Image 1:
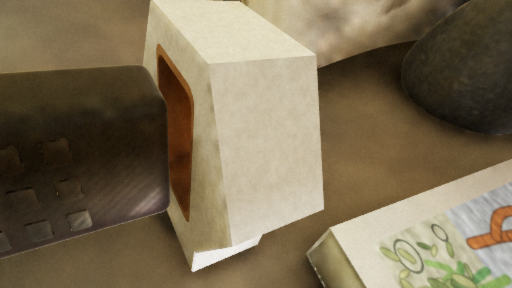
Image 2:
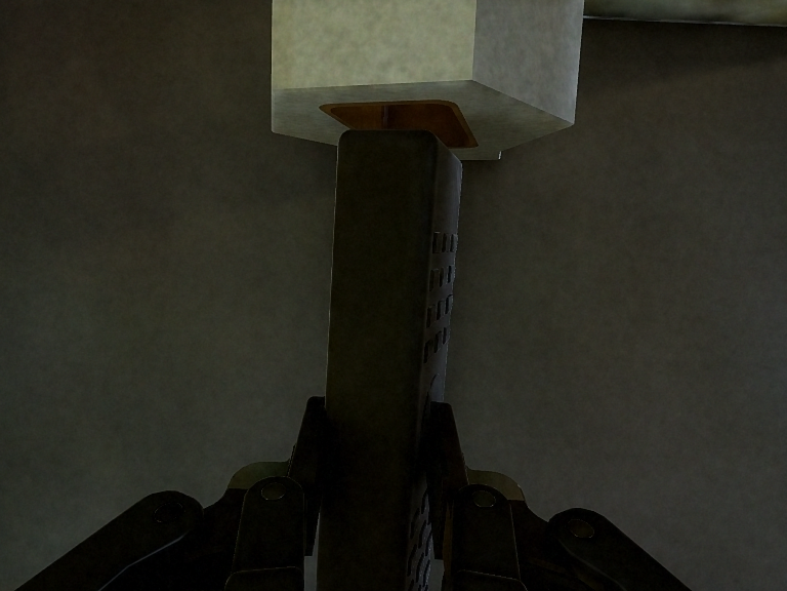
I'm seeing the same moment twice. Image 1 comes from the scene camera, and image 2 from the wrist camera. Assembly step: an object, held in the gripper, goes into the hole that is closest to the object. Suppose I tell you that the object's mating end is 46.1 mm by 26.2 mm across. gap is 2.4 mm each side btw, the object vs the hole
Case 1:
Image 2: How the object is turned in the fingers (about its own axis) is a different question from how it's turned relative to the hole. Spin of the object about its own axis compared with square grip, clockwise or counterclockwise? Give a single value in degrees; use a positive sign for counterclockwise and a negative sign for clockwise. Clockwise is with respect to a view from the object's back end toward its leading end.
19
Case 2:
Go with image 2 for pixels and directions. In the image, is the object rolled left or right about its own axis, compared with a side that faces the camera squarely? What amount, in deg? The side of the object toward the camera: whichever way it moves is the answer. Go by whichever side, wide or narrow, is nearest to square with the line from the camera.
Left, 16°
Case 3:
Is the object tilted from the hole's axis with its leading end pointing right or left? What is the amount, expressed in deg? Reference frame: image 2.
Right, 1°
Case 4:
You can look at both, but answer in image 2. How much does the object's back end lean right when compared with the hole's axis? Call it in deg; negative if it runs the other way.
-1
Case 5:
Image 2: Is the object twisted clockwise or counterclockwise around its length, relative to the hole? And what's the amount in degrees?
Counterclockwise, 1°
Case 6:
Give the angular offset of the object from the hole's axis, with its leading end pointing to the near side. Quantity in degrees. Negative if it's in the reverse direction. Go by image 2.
1
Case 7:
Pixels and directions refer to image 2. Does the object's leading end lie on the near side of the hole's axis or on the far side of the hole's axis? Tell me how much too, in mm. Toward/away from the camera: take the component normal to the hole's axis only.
Near side, 0.3 mm
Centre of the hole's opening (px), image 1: [173, 139]
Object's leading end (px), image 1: [161, 140]
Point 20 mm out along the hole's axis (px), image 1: [109, 152]
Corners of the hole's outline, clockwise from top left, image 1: [157, 49], [192, 99], [187, 219], [162, 163]
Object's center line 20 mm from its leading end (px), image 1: [94, 152]
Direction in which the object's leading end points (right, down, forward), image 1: [0.87, -0.19, 0.46]
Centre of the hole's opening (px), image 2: [409, 129]
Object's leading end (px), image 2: [408, 144]
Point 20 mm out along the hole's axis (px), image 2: [406, 200]
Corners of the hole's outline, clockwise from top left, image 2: [323, 107], [448, 102], [473, 146], [384, 147]
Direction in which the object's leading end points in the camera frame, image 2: [0.07, -0.99, -0.13]
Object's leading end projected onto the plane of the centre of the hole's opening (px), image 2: [408, 129]
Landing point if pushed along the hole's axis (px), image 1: [173, 138]
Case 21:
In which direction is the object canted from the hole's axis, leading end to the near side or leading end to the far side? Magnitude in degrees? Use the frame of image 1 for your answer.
Near side, 1°
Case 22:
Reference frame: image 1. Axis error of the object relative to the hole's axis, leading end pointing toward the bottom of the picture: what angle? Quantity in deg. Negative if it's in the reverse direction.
1
